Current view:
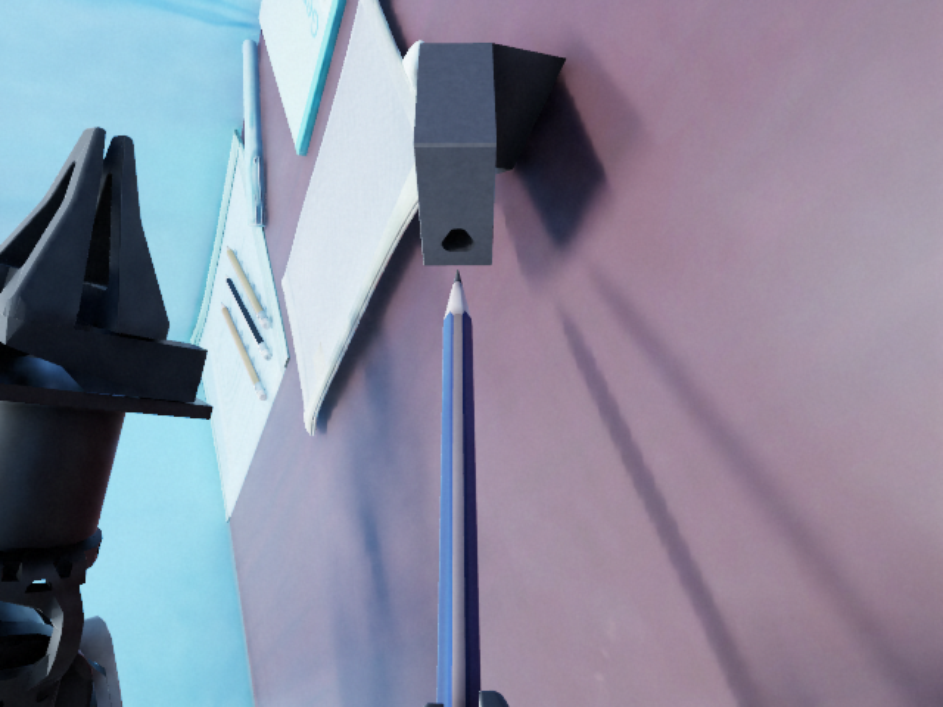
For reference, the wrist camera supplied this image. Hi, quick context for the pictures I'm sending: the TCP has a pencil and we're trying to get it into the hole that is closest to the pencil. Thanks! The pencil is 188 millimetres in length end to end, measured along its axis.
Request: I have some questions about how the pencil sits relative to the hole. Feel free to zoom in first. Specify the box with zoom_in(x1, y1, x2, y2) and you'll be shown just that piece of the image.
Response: zoom_in(370, 220, 560, 410)
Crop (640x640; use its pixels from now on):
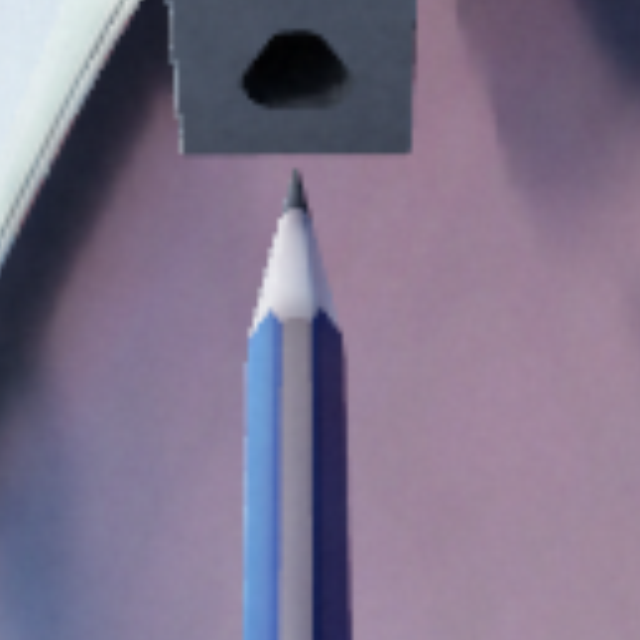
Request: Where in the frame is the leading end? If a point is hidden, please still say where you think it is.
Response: (295, 171)
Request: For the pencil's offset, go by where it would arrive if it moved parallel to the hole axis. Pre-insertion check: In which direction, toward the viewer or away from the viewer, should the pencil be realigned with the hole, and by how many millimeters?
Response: Toward the viewer, 5 mm
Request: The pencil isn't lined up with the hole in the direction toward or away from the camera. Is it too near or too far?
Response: Too far
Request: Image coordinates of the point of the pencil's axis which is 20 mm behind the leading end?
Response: (296, 348)
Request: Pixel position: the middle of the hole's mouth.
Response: (297, 74)
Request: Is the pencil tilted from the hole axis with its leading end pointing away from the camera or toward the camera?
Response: away
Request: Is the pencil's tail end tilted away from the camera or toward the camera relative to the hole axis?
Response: toward
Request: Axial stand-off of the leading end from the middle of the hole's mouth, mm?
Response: 6 mm
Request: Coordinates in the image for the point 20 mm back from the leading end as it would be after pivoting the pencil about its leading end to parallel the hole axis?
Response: (294, 373)
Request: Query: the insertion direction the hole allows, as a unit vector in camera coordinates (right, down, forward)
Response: [-0.01, -0.82, 0.57]
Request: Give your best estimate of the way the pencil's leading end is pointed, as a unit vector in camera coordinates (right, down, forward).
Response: [-0.02, -0.73, 0.68]
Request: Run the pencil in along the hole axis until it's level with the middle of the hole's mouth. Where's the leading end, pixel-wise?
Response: (296, 114)
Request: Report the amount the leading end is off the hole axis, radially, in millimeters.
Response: 5
